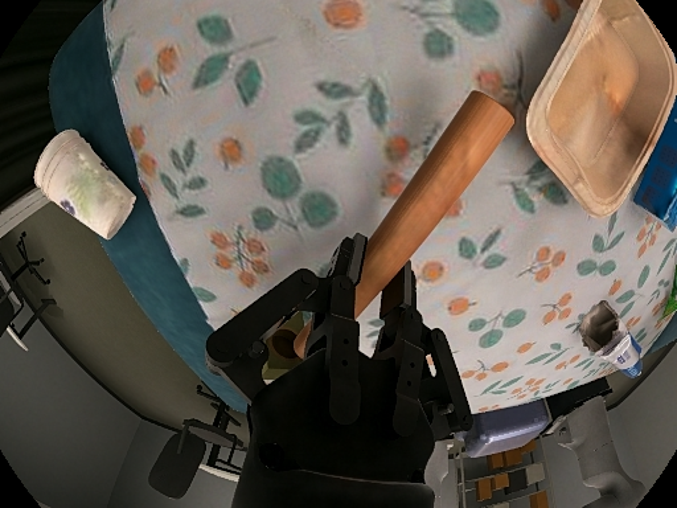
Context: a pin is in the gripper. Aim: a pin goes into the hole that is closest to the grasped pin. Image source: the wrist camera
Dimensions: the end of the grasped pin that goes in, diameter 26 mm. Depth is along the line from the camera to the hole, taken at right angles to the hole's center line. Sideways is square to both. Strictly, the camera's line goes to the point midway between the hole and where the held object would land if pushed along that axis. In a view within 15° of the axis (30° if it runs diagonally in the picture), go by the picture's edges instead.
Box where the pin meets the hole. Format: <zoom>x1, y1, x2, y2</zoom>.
<zoom>220, 300, 360, 440</zoom>
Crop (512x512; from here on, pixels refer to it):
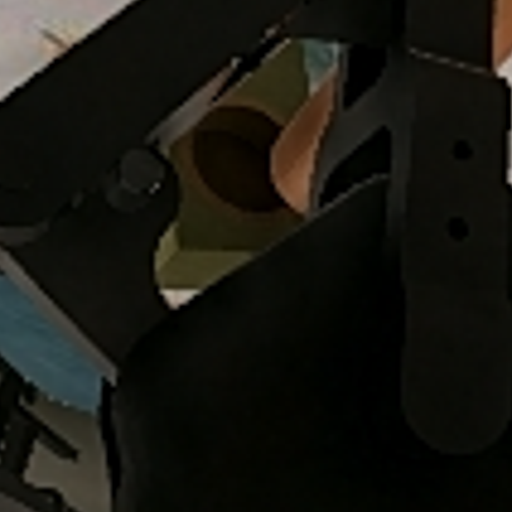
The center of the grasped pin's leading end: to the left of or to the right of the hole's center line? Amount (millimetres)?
Right, 15.0 mm
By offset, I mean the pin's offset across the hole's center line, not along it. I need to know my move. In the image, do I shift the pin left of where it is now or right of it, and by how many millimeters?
Left of it, 15.0 mm
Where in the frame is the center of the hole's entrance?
(247, 157)
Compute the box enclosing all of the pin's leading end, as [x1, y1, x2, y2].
[268, 130, 367, 224]
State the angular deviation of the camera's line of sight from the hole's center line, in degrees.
37°
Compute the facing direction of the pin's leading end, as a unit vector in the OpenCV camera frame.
[-0.46, 0.70, 0.55]
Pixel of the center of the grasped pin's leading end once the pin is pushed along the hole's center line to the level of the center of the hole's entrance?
(300, 192)
